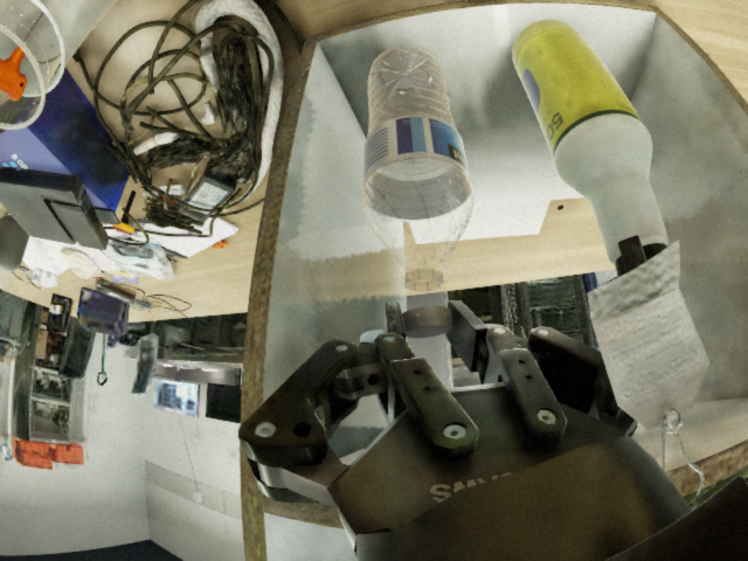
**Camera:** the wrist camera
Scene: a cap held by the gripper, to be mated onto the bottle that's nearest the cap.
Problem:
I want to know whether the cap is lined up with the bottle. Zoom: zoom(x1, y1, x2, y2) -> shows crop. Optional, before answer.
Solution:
zoom(370, 250, 490, 370)
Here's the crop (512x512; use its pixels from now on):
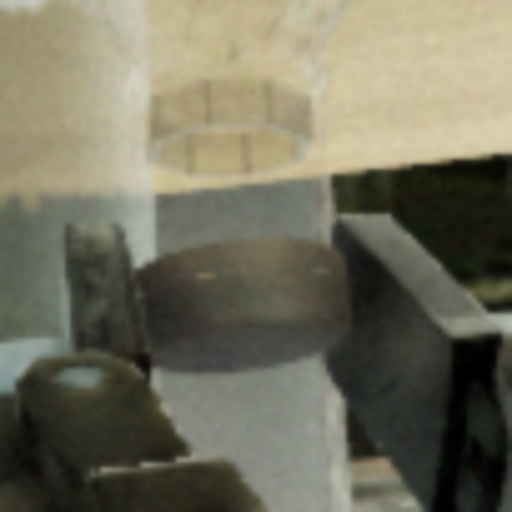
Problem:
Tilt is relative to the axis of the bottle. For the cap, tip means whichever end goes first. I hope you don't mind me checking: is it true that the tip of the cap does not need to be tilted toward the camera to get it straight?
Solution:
No
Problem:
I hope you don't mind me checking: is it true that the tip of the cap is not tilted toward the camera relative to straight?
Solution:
Yes
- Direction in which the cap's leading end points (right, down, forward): [-0.07, -0.92, 0.40]
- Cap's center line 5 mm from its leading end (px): [239, 313]
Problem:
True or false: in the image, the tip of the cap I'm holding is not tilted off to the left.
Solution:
False
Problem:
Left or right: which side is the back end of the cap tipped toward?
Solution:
Right
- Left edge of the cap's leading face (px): [123, 286]
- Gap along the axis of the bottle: 15 mm
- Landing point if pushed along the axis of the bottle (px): [227, 151]
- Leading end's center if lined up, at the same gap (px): [235, 274]
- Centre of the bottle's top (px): [229, 152]
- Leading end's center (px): [234, 273]
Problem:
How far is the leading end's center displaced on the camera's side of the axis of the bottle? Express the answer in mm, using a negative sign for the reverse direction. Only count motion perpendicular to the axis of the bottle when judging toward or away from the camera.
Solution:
0
